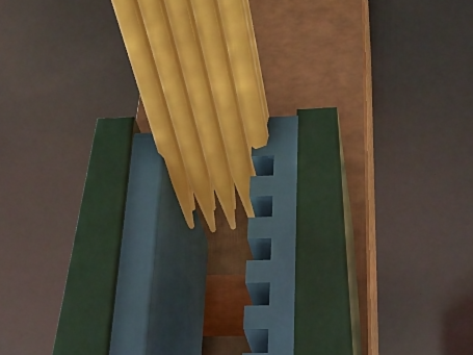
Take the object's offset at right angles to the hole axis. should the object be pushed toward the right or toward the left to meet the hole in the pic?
toward the left
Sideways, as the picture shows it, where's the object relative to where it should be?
Too far right
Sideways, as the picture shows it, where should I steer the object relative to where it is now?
Further left
